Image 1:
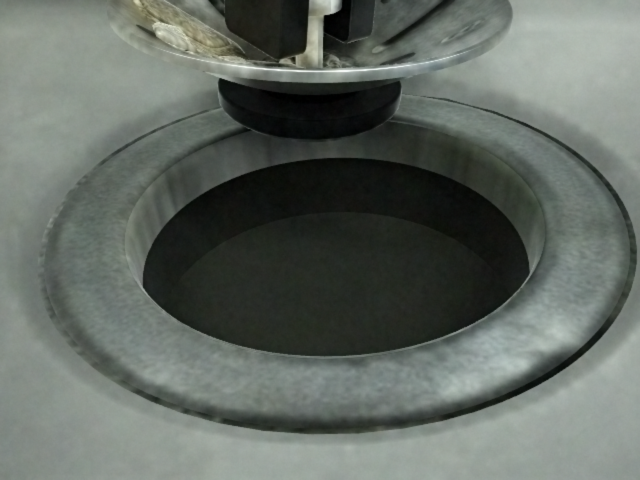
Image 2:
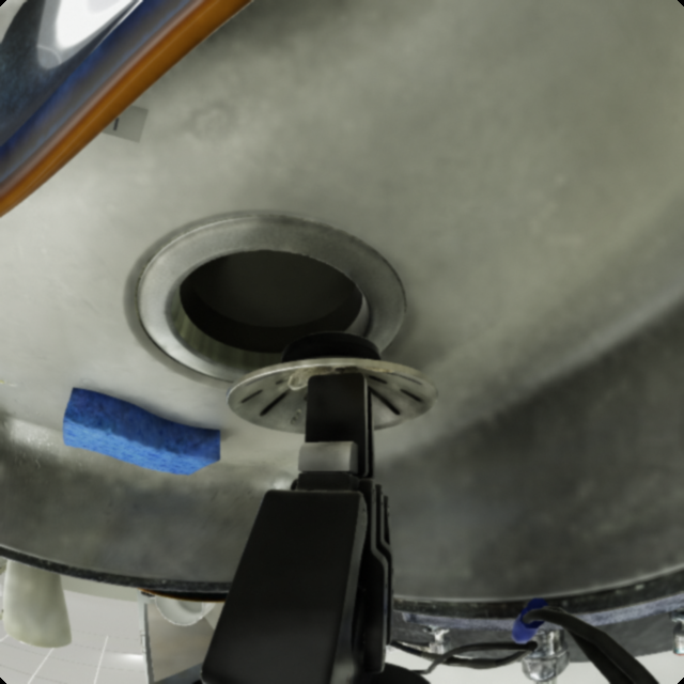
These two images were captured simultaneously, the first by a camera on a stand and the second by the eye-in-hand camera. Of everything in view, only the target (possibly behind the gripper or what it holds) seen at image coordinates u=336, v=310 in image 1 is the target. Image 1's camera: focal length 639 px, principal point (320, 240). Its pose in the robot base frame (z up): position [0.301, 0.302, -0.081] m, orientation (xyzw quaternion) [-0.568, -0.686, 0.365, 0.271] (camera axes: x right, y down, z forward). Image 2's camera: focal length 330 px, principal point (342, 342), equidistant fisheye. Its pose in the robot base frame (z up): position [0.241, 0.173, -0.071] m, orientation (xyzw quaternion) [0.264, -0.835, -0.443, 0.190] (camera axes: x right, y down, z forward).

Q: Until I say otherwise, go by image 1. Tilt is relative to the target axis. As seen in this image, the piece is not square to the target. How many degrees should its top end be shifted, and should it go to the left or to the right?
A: 4 degrees, to the left
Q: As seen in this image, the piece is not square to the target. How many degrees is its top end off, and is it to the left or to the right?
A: 4 degrees, to the right
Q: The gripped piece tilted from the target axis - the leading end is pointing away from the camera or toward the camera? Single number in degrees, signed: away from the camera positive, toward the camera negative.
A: +1
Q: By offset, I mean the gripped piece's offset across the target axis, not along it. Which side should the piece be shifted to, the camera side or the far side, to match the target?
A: The camera side, 26 mm.
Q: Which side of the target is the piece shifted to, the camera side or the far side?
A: The far side, 26 mm.
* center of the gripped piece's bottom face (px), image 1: (309, 107)
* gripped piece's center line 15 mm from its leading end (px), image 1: (310, 45)
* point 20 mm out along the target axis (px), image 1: (333, 242)
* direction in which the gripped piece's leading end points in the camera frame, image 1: [-0.02, 0.80, 0.60]
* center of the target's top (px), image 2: (272, 276)
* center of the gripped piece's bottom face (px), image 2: (331, 351)
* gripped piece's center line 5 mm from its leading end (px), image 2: (331, 362)
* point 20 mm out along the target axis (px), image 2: (270, 308)
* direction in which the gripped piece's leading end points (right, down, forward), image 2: [-0.04, -0.87, 0.50]
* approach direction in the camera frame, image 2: [-0.08, -0.84, 0.53]
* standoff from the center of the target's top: 40 mm
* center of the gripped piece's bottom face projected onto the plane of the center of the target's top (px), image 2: (325, 282)
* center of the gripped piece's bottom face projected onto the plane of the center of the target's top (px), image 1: (317, 245)
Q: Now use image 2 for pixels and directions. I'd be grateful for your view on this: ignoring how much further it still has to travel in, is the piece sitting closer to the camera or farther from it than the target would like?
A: farther
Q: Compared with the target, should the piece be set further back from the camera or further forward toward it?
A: Further forward
